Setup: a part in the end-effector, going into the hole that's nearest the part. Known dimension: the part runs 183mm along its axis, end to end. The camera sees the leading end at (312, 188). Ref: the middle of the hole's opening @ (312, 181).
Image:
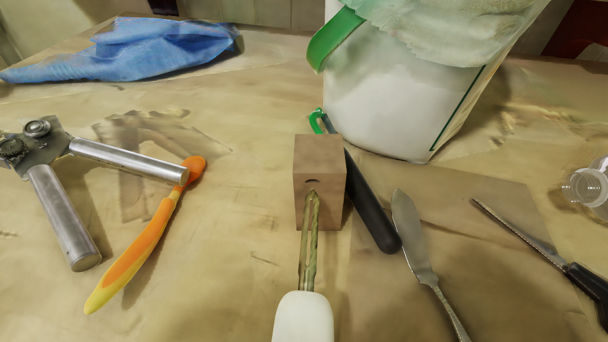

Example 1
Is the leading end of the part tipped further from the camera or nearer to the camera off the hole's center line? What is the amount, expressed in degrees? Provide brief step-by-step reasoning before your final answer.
If it were straight, the part would be seen about 47° from end-on
It's seen about 51° from end-on
Its tail end leans 51 - 47 = 4° further from the camera, so its leading end points nearer to the camera
Answer: 4° nearer

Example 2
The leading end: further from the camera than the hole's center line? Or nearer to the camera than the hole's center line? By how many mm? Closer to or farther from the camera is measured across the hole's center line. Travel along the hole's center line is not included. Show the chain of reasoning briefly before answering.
Leading end at (312, 188), hole at (312, 181)
Gap along the axis ≈ 9.6 mm
Pushed straight in, it lands at (312, 178)
Its miss has a component of 2.3 px nearer to the camera
Scale that way ≈ 1.0 px/mm
Offset = 2.3 / 1.0 = 2.3 mm
Answer: 2.3 mm nearer

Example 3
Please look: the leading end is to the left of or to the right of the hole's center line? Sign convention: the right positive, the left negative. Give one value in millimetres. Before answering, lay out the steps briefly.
Leading end at (312, 188), hole at (312, 181)
Gap along the axis ≈ 9.6 mm
Pushed straight in, it lands at (312, 178)
Its miss has a component of 0.0 px to the left
Scale that way ≈ 1.43 px/mm
Offset = 0.0 / 1.43 = 0.0 mm
Answer: 0.0

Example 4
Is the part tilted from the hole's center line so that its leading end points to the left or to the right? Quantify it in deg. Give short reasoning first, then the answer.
Leading end at (312, 188)
50 mm back along its center line: (307, 258)
If it were straight, that would be at (312, 256)
The difference has a component of 5.3 px to the left
At about 1.81 px/mm, that's 5.3 / 1.81 = 2.9 mm
Its tail end leans asin(2.9 / 50) = 3° that way, so its leading end points to the right
Answer: 3° right

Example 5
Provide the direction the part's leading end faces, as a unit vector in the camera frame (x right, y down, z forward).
[0.08, -0.74, 0.67]

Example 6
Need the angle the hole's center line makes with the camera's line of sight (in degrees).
46

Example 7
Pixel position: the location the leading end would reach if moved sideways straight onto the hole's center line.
(312, 191)

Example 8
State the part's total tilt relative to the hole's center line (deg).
5
